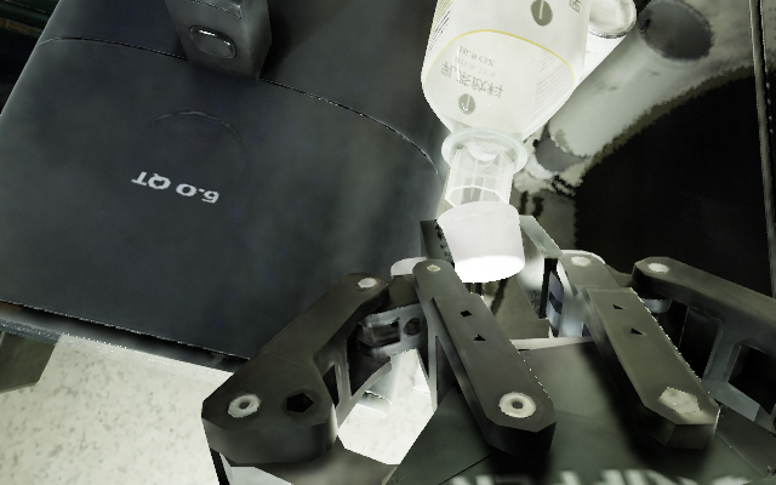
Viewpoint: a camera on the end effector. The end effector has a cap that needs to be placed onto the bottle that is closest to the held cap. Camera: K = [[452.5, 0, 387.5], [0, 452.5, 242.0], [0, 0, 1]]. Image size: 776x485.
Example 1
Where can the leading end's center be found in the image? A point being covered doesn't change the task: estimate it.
(476, 219)
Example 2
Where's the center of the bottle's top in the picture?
(475, 200)
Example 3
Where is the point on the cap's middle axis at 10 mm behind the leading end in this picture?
(480, 244)
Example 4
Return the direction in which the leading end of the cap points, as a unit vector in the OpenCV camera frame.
[-0.04, -0.92, 0.39]
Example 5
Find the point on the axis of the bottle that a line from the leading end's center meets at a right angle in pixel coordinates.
(472, 221)
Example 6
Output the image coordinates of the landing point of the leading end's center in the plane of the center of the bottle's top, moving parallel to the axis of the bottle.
(480, 198)
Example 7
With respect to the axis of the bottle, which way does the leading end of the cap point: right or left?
Left
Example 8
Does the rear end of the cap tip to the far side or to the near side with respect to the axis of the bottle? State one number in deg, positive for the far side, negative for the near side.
-0.8
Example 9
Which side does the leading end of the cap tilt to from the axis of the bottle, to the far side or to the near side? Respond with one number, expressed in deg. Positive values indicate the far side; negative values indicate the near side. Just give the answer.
0.8
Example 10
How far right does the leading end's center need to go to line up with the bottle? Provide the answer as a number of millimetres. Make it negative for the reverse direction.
-1.4
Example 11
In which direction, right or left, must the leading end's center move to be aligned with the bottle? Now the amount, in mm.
1.4 mm left
